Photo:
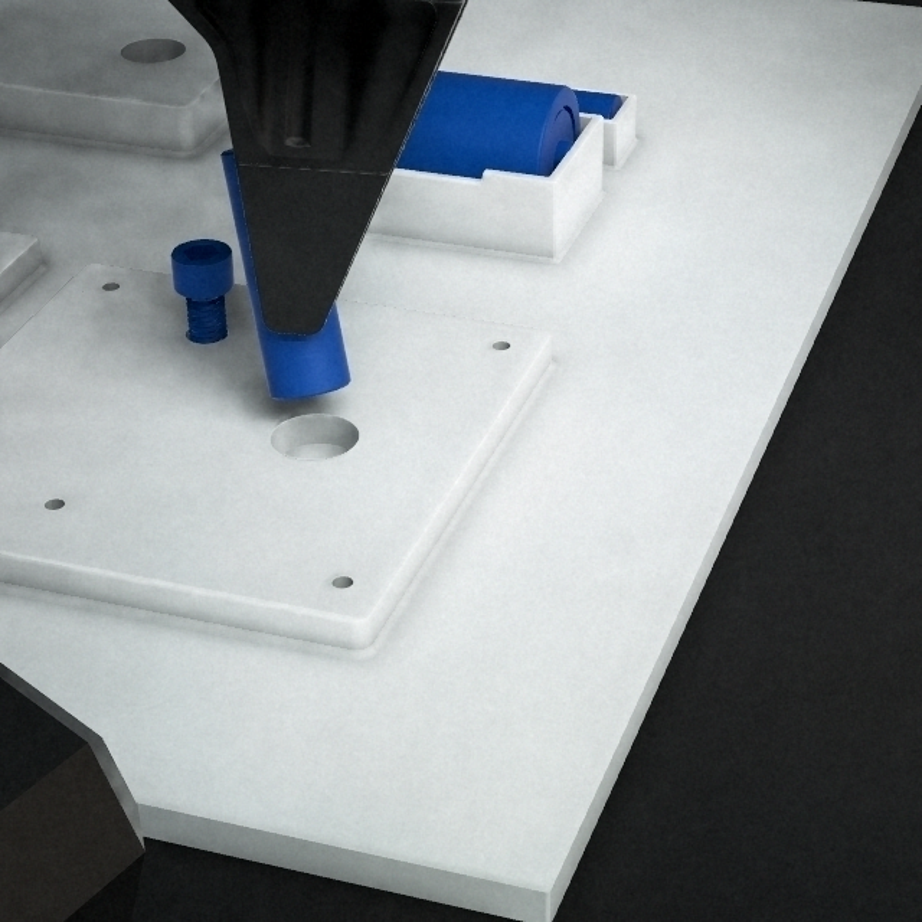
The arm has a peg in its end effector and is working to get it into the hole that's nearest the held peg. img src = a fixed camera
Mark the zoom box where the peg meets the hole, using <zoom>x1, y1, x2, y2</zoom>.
<zoom>230, 330, 400, 500</zoom>
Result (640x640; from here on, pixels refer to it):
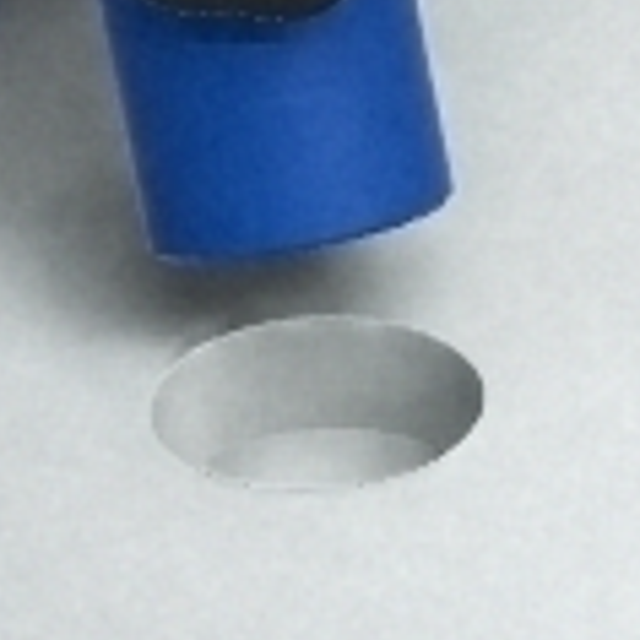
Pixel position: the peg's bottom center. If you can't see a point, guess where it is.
(303, 227)
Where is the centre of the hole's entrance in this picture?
(316, 400)
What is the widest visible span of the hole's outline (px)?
332 px
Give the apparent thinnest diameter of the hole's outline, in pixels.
170 px
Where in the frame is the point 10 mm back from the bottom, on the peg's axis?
(265, 40)
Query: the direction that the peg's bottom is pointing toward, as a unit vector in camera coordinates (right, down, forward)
[0.18, 0.96, 0.20]
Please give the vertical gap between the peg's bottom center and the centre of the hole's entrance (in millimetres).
7.9 mm
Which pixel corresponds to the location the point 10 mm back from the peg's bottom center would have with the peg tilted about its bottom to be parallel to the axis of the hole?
(293, 58)
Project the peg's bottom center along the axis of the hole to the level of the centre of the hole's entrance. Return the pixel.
(311, 357)
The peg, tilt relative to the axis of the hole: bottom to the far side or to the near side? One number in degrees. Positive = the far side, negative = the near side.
-21
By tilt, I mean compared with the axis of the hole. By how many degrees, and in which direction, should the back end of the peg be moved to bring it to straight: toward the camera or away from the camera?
21°, toward the camera
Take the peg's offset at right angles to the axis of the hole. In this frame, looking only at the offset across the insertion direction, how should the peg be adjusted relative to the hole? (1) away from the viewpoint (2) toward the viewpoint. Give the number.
2
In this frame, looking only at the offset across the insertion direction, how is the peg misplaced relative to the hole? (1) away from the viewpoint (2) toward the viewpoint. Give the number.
1
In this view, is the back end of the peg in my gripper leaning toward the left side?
Yes
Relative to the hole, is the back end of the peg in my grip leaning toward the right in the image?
No
